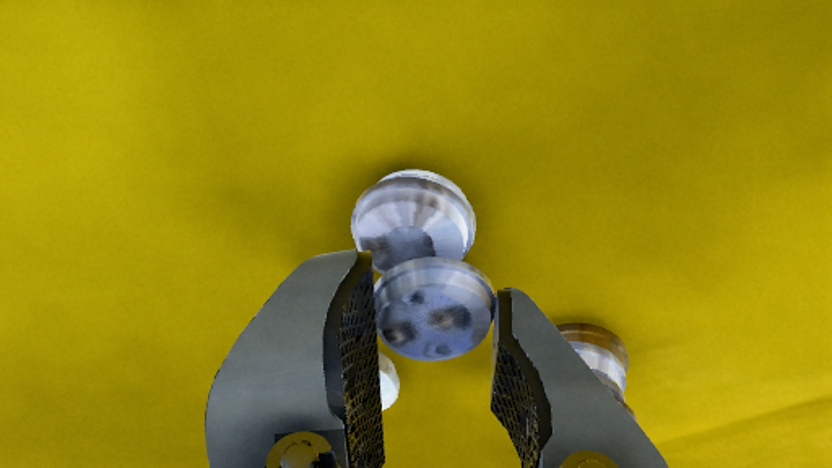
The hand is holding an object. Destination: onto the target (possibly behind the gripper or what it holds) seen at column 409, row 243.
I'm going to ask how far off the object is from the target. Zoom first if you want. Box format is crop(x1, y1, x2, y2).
crop(290, 120, 570, 400)
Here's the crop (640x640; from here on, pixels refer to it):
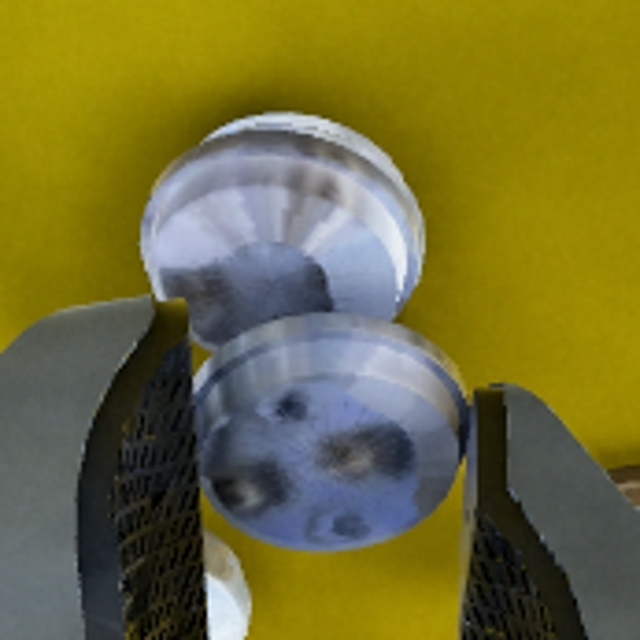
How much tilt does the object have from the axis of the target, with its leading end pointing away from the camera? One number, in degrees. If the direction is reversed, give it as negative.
3
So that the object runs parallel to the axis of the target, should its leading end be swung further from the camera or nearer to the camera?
nearer
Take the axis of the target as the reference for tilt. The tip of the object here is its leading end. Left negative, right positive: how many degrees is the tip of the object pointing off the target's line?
-9°
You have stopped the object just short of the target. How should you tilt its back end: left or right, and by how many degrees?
Left, 9°
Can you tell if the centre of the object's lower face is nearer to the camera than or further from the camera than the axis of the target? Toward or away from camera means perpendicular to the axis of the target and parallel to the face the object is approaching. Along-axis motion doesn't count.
further
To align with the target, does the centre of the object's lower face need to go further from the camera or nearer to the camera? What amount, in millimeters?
nearer, 7.4 mm
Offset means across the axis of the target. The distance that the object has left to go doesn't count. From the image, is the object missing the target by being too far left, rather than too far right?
No
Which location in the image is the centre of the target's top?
(273, 282)
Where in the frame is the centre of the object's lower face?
(325, 413)
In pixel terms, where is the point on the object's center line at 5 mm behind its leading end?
(328, 454)
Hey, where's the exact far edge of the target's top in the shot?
(260, 370)
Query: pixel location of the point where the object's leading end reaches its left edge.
(182, 404)
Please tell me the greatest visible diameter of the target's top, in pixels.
254 px
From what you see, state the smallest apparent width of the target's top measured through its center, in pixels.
183 px
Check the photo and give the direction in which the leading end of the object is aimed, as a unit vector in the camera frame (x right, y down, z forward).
[-0.03, -0.65, 0.76]
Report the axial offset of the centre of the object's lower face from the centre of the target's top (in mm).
7.9 mm
